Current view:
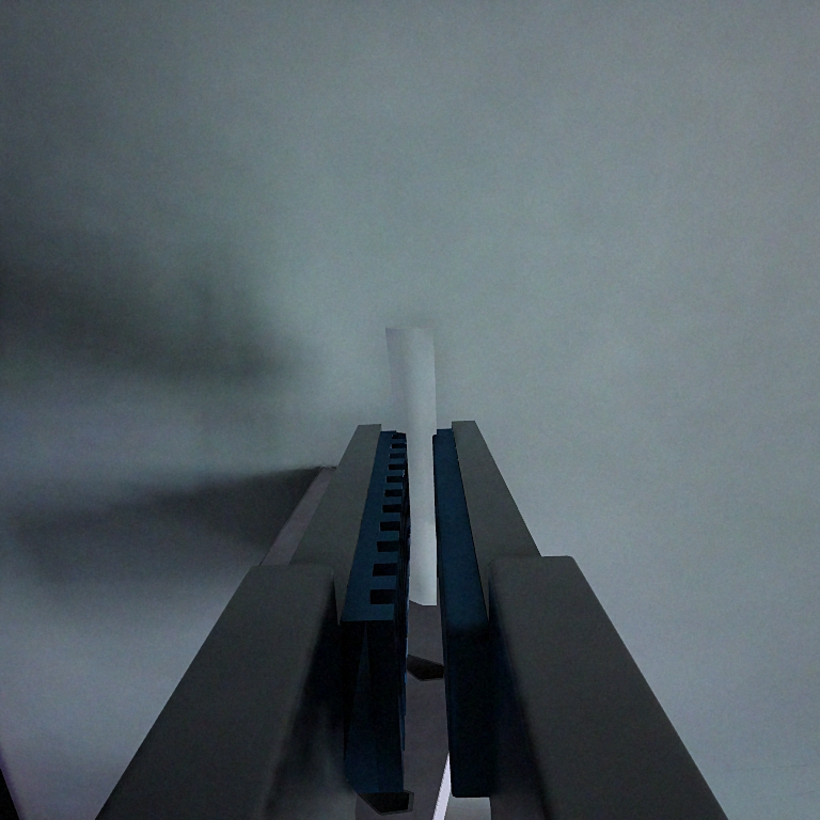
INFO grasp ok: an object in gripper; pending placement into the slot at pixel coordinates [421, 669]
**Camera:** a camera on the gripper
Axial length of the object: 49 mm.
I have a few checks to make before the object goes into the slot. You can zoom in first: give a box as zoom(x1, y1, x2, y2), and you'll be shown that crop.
zoom(290, 460, 560, 730)
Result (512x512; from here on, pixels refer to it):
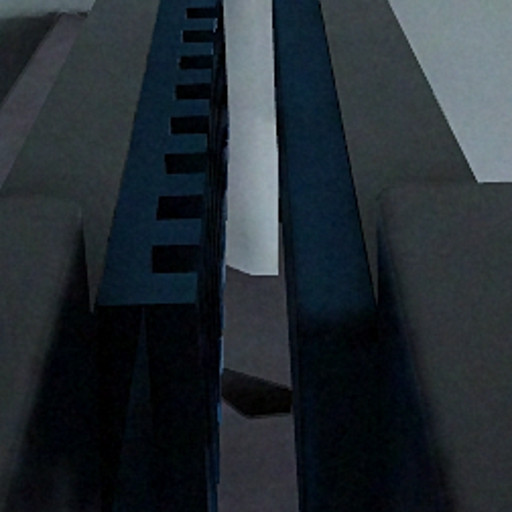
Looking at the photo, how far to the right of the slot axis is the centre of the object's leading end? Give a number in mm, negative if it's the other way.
-0.5
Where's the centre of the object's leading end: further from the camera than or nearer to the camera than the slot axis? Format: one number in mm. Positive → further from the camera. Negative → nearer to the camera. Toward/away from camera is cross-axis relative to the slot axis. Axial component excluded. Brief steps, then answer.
Leading end at (251, 269), slot at (249, 396)
Gap along the axis ≈ 7.7 mm
Pushed straight in, it lands at (248, 320)
Its miss has a component of 76.3 px further from the camera
Scale that way ≈ 10.04 px/mm
Offset = 76.3 / 10.04 = 7.6 mm
So: +7.6
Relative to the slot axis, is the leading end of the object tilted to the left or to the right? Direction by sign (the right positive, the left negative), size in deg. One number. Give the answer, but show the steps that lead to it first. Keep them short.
Leading end at (251, 269)
20 mm back along its center line: (240, 83)
If it were straight, that would be at (259, 112)
The difference has a component of 20.8 px to the left
At about 12.45 px/mm, that's 20.8 / 12.45 = 1.7 mm
Its back end leans asin(1.7 / 20) = 5° that way, so its leading end points to the right
So: +5
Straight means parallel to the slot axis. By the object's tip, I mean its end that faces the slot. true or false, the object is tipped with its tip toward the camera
true
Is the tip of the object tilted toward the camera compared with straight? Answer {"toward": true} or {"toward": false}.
{"toward": true}
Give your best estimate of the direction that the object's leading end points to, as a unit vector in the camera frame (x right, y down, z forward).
[0.05, 0.90, 0.43]
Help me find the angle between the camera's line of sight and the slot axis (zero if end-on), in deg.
30°
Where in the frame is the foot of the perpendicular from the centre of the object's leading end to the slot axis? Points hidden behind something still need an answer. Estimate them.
(252, 346)
